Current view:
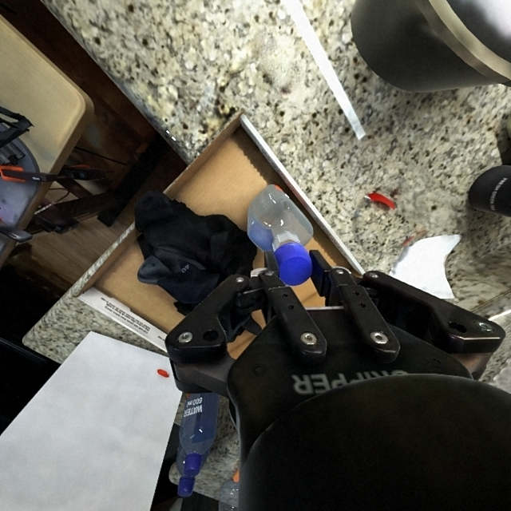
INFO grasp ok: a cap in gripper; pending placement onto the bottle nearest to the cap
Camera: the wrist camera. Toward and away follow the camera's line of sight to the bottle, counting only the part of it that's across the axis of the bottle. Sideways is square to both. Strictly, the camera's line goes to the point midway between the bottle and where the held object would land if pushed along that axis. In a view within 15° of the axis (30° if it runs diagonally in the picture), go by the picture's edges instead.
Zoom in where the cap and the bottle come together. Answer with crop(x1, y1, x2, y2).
crop(220, 200, 320, 300)
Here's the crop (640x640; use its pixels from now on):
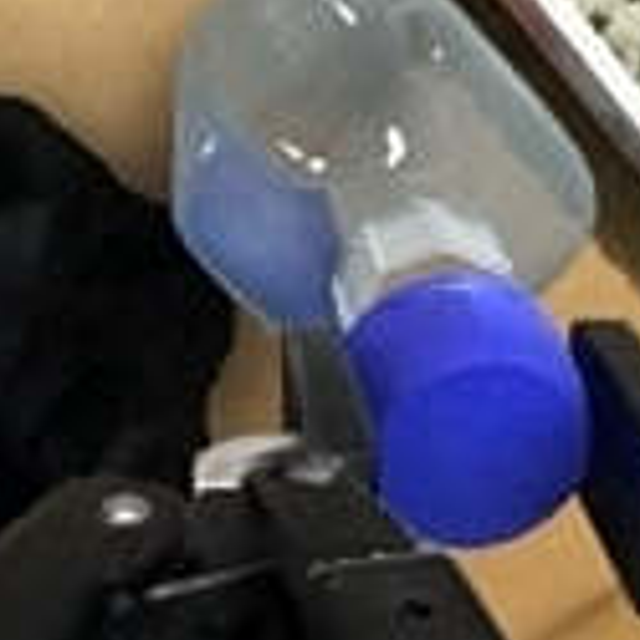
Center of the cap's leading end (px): (446, 381)
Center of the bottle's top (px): (438, 328)
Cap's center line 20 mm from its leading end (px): (478, 452)
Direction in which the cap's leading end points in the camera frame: [-0.04, -0.40, 0.91]
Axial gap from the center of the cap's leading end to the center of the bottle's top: 10.6 mm
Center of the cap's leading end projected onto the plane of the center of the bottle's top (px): (432, 348)
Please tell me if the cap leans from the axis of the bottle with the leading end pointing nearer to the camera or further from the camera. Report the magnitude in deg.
Further, 1°
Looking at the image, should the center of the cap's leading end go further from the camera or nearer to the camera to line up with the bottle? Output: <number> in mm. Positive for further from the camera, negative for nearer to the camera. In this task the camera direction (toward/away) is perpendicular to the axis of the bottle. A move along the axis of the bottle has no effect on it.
-2.6
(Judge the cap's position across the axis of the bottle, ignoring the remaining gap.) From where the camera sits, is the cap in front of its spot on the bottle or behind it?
behind
